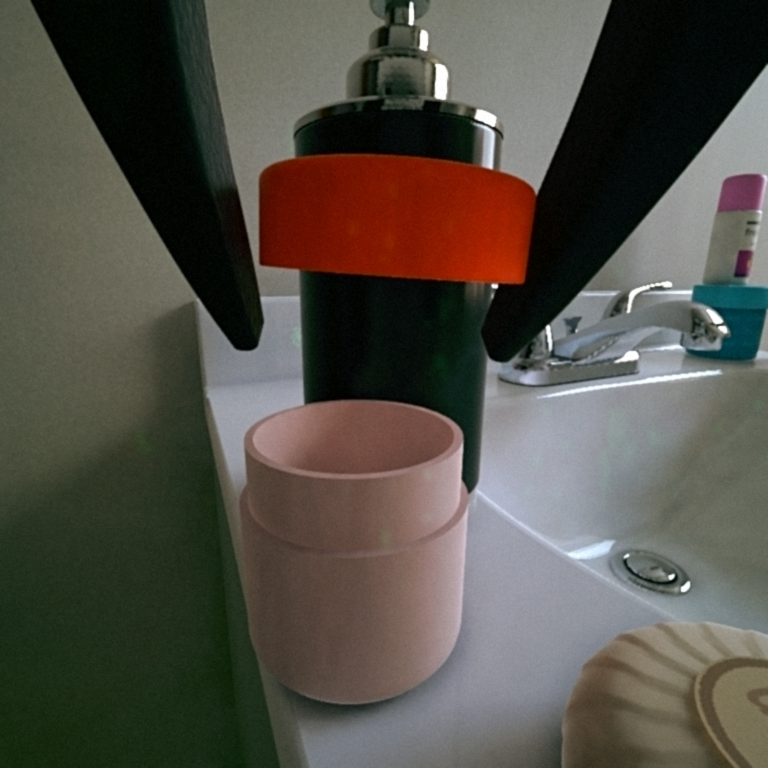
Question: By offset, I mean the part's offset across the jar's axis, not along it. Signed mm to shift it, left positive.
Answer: 8.1 mm
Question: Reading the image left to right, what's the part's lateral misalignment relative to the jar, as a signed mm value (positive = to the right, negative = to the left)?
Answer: +8.1 mm
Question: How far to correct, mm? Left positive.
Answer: 8.1 mm
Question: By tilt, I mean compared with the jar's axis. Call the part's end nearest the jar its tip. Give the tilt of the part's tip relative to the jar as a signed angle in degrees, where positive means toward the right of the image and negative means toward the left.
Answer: -3°
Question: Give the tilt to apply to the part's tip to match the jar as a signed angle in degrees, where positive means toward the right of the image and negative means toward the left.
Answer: +3°
